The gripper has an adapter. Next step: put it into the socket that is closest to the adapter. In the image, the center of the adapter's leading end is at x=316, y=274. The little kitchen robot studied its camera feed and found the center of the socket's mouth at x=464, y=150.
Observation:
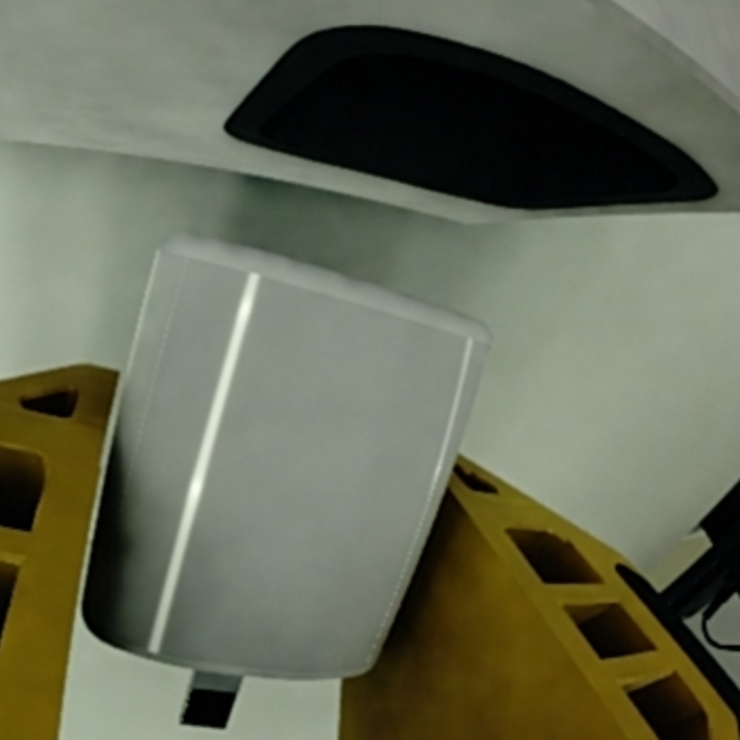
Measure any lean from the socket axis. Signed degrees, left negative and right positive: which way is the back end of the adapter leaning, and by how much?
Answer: -7°
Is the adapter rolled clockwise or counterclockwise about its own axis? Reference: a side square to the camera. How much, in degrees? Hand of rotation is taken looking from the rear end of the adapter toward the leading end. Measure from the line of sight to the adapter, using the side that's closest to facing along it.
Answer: clockwise, 15 deg
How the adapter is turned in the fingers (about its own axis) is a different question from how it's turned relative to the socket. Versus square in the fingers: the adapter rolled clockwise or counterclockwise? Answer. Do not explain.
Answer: counterclockwise
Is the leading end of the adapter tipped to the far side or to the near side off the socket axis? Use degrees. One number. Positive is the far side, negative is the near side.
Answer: +2
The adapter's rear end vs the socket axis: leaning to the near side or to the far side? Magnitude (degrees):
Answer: near side, 2 deg
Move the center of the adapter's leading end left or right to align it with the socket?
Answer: right
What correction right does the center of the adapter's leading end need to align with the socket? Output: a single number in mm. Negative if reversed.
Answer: +14.5
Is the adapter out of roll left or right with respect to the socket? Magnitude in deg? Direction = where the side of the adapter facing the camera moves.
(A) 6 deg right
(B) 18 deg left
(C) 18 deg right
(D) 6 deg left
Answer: D
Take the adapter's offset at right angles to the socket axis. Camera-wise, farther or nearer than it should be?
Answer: Farther
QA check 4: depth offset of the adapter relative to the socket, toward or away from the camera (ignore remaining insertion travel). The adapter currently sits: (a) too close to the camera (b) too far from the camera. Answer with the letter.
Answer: b
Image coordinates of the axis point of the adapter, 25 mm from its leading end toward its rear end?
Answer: x=259, y=477
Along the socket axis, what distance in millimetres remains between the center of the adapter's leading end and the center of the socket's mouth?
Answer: 15.9 mm
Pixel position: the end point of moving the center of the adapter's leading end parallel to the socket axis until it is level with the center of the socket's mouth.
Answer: x=335, y=141
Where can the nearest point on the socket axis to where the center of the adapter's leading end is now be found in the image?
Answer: x=446, y=293
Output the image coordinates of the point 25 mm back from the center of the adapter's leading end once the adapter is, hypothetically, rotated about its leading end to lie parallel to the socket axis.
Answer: x=284, y=482
